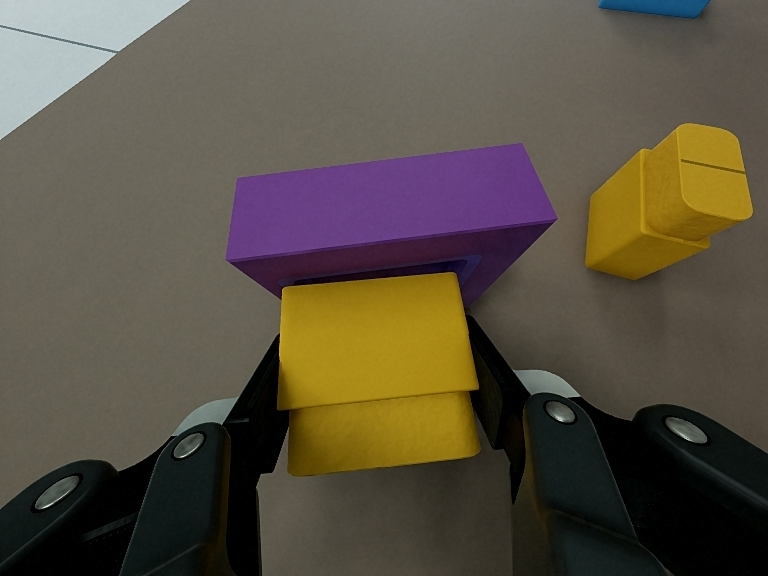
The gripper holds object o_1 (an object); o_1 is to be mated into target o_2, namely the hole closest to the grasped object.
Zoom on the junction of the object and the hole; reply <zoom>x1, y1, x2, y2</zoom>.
<zoom>170, 130, 590, 550</zoom>
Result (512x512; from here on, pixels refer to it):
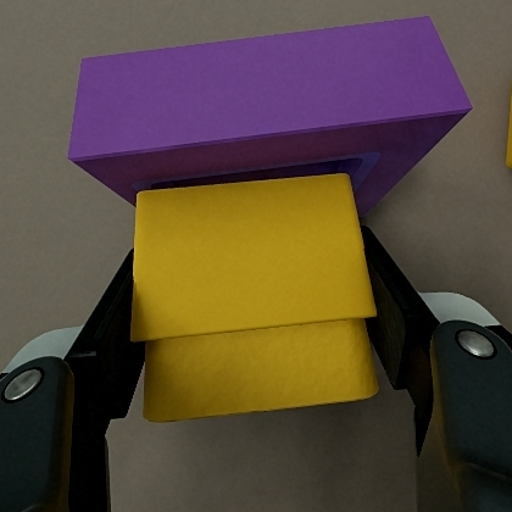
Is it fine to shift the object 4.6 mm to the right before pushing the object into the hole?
Not yet. Turn the object 2.3° anticlockwise, as seen from its rear end. Then make that move, and slide it straight in.
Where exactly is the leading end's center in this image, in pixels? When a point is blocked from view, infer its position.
(246, 199)
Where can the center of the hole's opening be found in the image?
(259, 190)
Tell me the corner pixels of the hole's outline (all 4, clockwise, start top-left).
(147, 183), (365, 156), (341, 195), (180, 216)
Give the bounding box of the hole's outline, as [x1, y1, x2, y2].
[147, 156, 365, 216]
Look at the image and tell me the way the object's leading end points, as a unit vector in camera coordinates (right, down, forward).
[-0.10, -0.93, 0.36]
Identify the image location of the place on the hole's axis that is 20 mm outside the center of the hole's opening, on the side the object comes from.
(266, 249)
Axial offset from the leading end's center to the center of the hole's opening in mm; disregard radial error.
2.6 mm
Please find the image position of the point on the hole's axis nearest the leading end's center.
(260, 198)
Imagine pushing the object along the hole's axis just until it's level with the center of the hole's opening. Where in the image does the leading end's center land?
(245, 192)
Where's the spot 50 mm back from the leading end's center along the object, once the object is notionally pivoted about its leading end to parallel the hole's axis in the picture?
(264, 371)
